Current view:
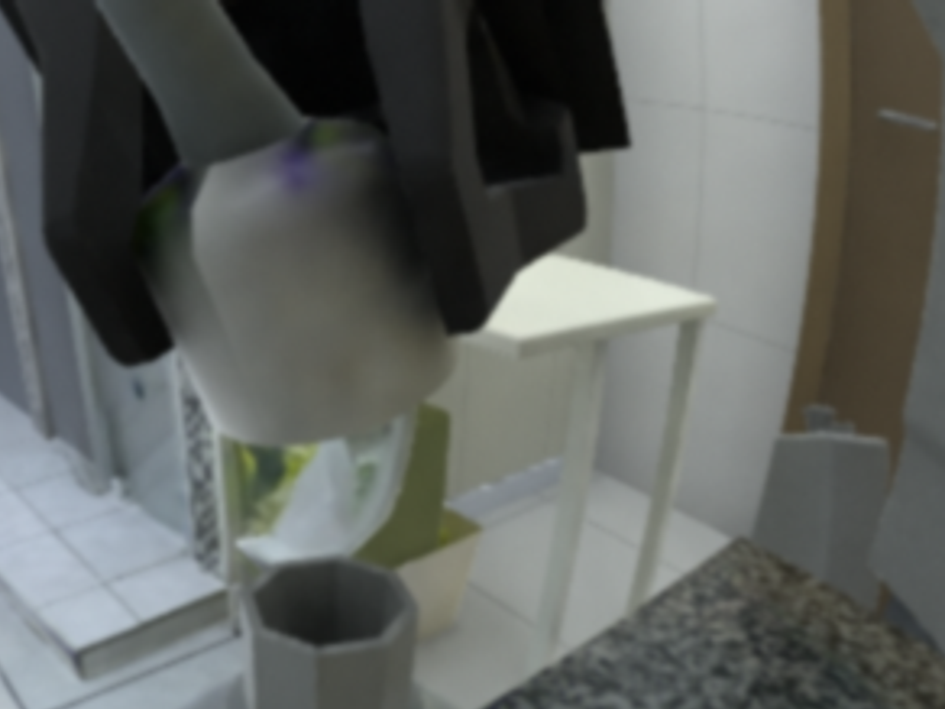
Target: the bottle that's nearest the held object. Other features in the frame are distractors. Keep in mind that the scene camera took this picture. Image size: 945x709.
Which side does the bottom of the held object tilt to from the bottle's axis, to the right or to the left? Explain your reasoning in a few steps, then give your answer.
Bottom at (330, 369)
30 mm back along its center line: (212, 65)
If it were straight, that would be at (309, 47)
The difference has a component of 95.9 px to the left
At about 12.17 px/mm, that's 95.9 / 12.17 = 7.9 mm
Its rear end leans asin(7.9 / 30) = 15° that way, so its bottom points to the right
Final answer: right
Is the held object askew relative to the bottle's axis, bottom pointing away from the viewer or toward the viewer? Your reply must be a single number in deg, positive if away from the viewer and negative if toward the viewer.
10
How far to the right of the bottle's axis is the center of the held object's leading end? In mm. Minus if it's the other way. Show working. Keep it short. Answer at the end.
Bottom at (330, 369), bottle at (328, 600)
Gap along the axis ≈ 26.0 mm
Pushed straight on, it lands at (331, 598)
Its miss has a component of 2.4 px to the right
Scale that way ≈ 9.05 px/mm
Offset = 2.4 / 9.05 = 0.3 mm
Final answer: 0.3
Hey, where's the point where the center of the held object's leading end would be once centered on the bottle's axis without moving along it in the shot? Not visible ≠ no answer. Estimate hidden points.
(327, 370)
